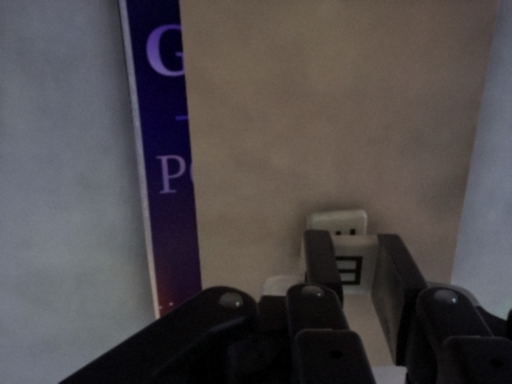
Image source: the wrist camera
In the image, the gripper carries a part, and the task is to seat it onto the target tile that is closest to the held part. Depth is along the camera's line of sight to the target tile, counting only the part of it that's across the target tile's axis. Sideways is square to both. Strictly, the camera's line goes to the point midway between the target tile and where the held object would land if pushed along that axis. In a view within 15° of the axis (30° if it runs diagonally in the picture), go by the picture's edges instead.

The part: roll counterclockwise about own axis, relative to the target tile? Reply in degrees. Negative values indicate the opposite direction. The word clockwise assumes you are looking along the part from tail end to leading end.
0
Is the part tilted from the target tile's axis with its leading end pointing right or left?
right
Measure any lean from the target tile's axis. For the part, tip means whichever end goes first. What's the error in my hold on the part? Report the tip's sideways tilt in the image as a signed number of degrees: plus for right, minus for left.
9°
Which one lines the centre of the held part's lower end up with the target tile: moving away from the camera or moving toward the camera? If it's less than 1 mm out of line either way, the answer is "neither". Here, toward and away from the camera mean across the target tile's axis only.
neither
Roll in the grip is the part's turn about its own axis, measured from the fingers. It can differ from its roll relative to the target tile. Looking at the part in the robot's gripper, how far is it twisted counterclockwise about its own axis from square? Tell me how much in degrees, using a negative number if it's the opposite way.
+3
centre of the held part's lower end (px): [346, 260]
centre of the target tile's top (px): [337, 241]
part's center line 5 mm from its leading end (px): [347, 270]
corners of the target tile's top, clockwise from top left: [309, 218], [368, 213], [364, 263], [307, 268]
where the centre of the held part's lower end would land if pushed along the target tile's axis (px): [337, 240]
